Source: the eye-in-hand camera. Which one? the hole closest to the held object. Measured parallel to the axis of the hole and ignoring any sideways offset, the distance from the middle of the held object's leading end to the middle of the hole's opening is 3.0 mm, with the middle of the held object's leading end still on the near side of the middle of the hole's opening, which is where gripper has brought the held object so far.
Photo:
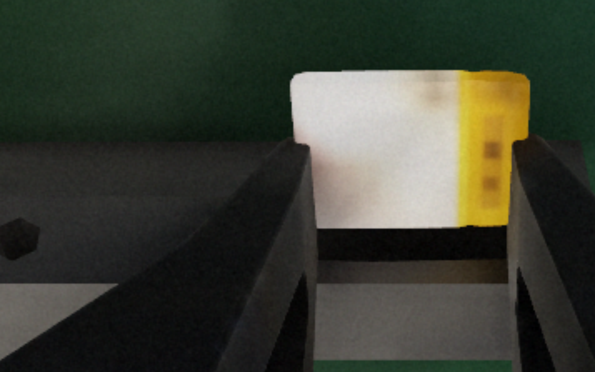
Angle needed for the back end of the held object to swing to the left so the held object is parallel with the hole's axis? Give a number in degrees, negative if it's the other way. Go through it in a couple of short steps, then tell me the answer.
Leading end at [412, 222]
20 mm back along its center line: [410, 90]
If it were straight, that would be at [414, 111]
The difference has a component of 5.1 px to the left
At about 10.09 px/mm, that's 5.1 / 10.09 = 0.5 mm
Its back end leans asin(0.5 / 20) = 1° that way, so its leading end points to the right
Answer: -1
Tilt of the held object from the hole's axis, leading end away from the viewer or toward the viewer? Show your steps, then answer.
If it were straight, the held object would be seen about 33° from end-on
It's seen about 41° from end-on
Its back end leans 41 - 33 = 8° away from the viewer, so its leading end points toward the viewer
Answer: Toward
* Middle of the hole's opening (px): [408, 239]
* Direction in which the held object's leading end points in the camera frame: [0.01, 0.75, 0.67]
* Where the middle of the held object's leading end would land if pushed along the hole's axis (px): [412, 237]
